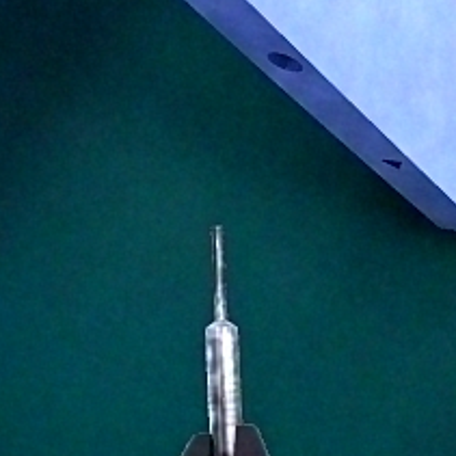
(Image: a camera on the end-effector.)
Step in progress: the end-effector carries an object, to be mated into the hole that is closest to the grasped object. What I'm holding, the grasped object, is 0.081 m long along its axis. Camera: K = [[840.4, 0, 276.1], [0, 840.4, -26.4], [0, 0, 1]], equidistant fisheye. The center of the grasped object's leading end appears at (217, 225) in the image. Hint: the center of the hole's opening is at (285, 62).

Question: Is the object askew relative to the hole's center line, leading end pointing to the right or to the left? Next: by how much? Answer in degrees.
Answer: Left, 25°
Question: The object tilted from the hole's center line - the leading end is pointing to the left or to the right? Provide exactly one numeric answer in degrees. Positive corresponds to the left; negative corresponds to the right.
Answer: 25
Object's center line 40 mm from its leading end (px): (227, 442)
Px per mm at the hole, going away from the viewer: 1.9
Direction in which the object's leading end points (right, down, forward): [-0.06, -0.89, 0.46]
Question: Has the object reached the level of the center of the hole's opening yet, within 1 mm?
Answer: No
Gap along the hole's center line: 0.0348 m
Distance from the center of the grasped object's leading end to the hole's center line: 0.0002 m
